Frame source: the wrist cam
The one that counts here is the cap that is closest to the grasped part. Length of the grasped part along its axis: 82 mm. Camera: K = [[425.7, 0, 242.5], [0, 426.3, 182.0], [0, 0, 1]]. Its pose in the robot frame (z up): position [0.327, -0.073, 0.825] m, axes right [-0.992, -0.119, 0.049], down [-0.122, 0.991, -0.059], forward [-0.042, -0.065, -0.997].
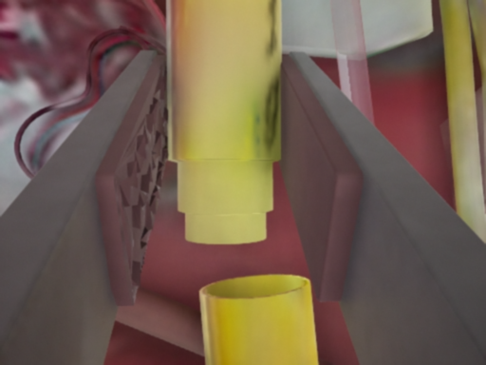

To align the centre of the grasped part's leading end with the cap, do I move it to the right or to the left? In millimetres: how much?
5.2 mm right
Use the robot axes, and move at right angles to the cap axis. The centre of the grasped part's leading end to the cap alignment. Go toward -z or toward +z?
-z
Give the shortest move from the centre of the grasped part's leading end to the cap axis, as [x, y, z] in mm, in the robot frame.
[-5.2, -1.2, -2.2]
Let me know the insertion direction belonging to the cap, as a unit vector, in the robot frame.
[-0.21, 0.98, -0.02]
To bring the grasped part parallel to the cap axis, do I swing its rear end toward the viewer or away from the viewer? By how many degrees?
2.9° away
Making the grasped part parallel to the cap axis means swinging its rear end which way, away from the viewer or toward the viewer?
away
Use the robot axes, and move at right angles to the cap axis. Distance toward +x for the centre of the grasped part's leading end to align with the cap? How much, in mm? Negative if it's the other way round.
-5.2
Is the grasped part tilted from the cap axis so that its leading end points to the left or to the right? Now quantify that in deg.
4.8° left
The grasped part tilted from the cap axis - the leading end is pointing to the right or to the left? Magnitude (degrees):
4.8° left
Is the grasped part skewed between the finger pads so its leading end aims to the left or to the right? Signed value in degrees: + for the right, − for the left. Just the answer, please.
0.0
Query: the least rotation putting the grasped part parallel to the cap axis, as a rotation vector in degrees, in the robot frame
[3, 1, 5]
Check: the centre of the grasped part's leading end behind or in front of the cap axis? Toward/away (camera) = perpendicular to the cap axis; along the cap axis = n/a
in front
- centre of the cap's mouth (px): [254, 285]
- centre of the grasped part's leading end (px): [226, 237]
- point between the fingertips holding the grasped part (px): [223, 97]
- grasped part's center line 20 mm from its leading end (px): [225, 143]
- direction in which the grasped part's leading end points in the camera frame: [0.01, 1.00, 0.02]
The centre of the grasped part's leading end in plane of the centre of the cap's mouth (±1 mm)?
no
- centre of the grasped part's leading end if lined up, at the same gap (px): [250, 234]
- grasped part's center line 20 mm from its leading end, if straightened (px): [217, 144]
